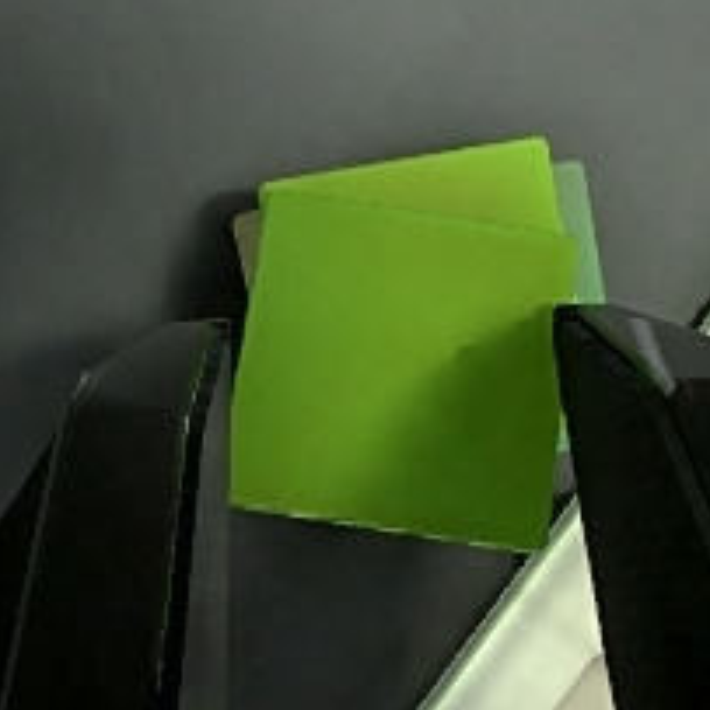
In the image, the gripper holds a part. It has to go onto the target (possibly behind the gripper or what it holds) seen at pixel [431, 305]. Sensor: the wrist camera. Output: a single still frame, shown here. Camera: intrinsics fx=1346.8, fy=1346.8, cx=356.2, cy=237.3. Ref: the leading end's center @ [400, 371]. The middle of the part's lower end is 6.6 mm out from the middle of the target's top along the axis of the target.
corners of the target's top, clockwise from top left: [257, 182], [546, 133], [600, 423], [312, 484]
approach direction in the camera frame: [-0.15, 0.04, 0.99]
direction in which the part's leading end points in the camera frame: [-0.04, 0.32, 0.95]
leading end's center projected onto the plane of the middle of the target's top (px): [386, 367]

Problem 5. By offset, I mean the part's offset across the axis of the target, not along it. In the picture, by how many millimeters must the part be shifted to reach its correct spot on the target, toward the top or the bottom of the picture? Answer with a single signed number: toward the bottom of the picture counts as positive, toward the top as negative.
-5.5 mm

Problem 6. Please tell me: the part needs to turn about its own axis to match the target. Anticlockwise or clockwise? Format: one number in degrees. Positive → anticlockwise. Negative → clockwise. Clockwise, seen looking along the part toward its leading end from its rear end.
21

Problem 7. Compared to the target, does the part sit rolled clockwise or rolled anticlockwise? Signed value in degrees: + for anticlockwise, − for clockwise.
-21

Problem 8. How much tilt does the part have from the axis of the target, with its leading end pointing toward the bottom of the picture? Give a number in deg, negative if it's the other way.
16

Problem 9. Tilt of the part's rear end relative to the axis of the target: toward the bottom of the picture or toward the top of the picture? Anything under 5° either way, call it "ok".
up

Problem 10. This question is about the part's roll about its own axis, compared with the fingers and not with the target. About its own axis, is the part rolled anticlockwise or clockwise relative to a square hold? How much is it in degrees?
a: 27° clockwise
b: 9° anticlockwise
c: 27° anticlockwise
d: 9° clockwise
d
